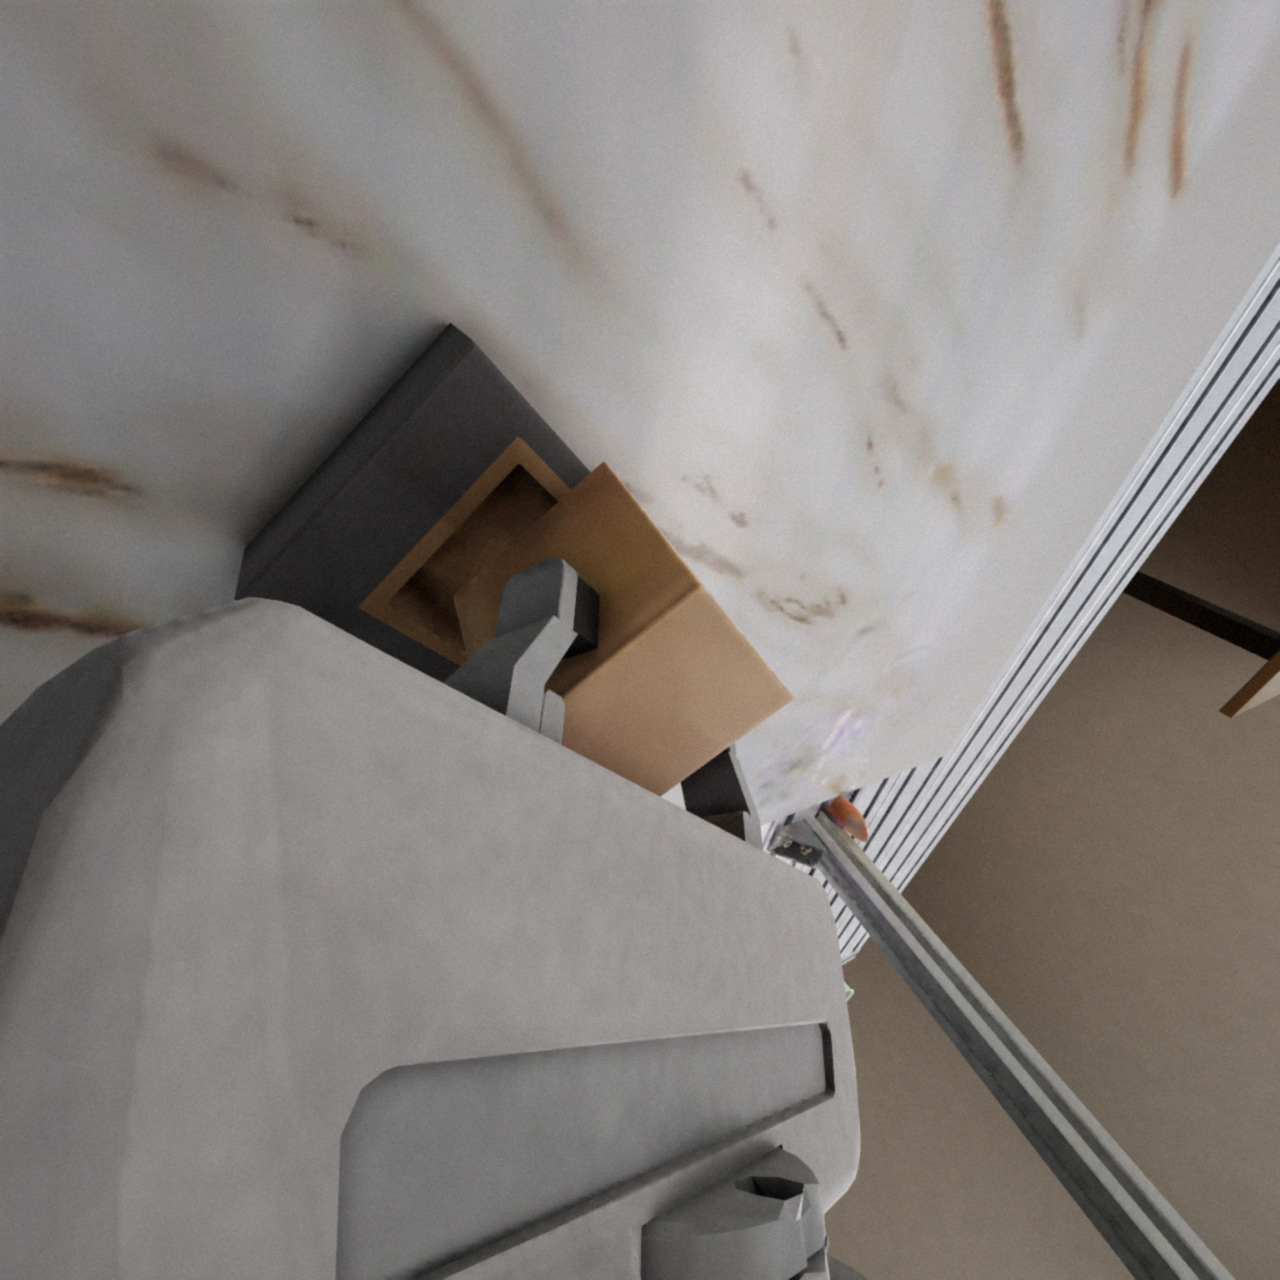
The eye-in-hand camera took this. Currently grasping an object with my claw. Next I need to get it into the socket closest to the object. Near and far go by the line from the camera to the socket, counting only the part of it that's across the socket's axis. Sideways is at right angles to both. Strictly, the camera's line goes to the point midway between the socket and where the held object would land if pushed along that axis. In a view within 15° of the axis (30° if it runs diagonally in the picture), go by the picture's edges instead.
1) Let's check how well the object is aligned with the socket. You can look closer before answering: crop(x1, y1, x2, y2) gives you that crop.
crop(280, 290, 830, 840)
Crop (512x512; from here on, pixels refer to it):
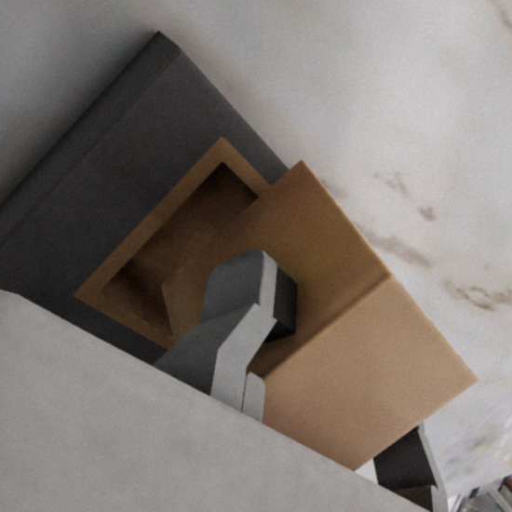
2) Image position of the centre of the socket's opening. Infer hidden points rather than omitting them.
(223,278)
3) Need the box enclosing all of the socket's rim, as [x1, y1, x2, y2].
[95, 161, 329, 367]
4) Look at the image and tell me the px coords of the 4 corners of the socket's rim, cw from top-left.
(222,161), (329,266), (224,367), (95,293)
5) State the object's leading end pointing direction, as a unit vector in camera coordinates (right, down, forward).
[-0.36, -0.63, 0.69]
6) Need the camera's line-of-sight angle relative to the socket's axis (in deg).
34°
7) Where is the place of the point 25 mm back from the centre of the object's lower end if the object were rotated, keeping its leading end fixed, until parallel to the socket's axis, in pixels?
(314,316)
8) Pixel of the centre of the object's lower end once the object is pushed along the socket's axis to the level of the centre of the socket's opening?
(265,249)
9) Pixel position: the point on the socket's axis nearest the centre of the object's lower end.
(240,308)
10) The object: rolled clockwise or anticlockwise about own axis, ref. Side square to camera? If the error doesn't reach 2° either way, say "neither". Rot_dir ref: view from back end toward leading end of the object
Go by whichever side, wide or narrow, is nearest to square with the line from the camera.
Anticlockwise
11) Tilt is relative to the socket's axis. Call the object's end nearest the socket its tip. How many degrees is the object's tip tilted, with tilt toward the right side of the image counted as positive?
5°
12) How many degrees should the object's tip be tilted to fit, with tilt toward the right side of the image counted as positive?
-5°
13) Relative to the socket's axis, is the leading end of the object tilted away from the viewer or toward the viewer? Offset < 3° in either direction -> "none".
none
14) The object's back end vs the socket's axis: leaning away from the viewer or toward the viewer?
Away
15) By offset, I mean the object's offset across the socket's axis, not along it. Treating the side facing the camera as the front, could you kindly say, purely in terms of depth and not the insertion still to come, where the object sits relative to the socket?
In front of it
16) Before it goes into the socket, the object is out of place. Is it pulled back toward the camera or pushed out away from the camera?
Pulled back
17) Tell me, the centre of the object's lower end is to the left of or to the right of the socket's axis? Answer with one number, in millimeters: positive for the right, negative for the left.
19
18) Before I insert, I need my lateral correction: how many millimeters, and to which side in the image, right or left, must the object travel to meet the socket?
19 mm, left
